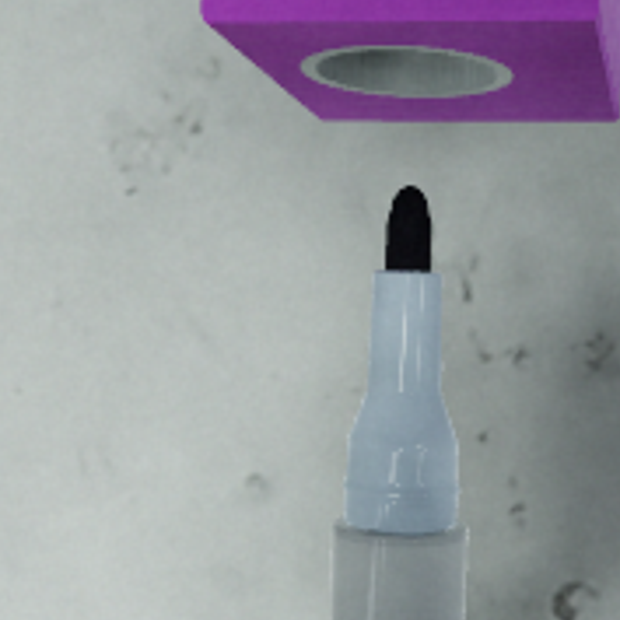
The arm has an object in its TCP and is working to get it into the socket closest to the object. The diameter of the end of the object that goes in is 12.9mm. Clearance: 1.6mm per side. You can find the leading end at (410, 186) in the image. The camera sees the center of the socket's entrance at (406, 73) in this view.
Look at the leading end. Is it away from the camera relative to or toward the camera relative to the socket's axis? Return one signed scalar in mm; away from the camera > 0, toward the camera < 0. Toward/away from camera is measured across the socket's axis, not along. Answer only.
2.3
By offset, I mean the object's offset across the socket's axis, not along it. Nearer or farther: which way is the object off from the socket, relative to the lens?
Farther
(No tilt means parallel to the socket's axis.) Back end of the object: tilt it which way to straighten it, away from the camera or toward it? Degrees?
Toward the camera, 7°
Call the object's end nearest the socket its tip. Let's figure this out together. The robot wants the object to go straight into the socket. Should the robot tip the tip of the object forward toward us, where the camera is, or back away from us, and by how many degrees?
Back away from us, 7 degrees.
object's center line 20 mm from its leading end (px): (403, 407)
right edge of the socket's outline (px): (498, 77)
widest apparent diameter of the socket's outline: 183 px
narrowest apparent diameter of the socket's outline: 44 px
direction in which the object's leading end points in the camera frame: [0.04, -0.97, -0.24]
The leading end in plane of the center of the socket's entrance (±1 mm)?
no
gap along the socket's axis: 9.2 mm
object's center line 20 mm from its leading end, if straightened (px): (404, 409)
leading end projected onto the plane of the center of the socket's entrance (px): (413, 79)
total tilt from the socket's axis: 7 degrees
